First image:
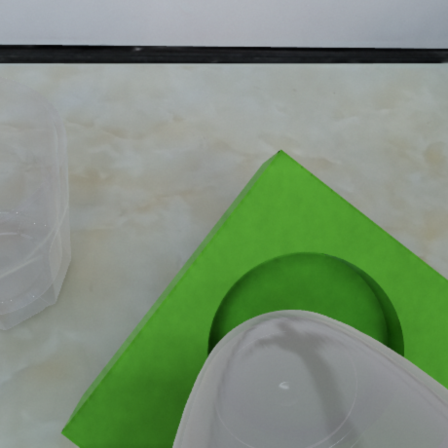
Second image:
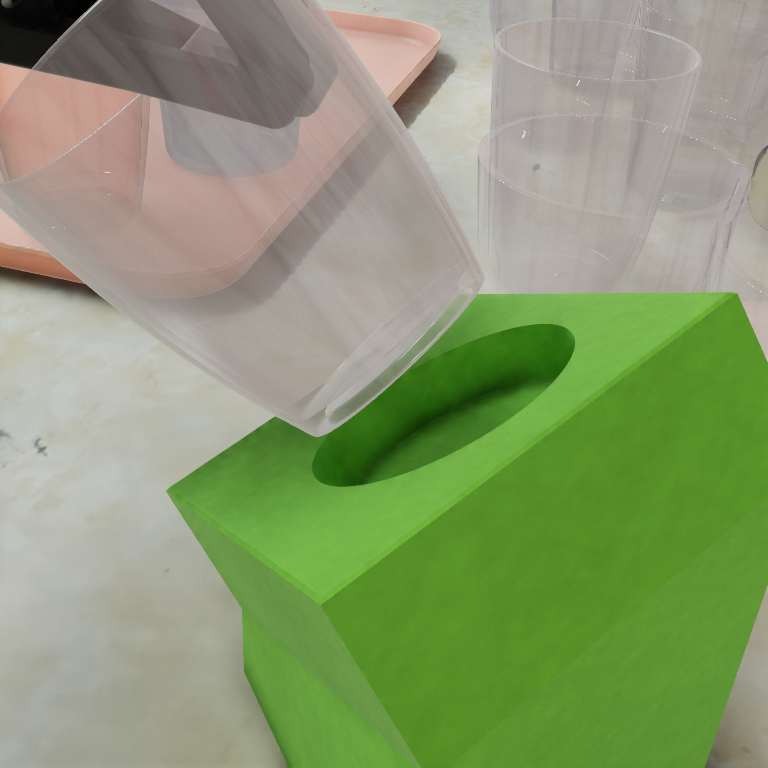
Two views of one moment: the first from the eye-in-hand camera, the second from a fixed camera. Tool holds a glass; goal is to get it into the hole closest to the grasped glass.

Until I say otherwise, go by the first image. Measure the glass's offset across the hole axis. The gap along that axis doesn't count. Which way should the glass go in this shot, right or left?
It should go right.

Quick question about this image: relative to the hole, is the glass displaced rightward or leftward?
It's displaced leftward.

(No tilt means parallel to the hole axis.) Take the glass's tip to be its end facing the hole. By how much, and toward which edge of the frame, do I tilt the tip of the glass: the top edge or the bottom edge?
16° toward the bottom edge

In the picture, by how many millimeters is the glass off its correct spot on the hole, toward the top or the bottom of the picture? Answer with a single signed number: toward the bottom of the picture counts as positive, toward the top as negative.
+8.2 mm

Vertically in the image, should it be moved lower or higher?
Higher
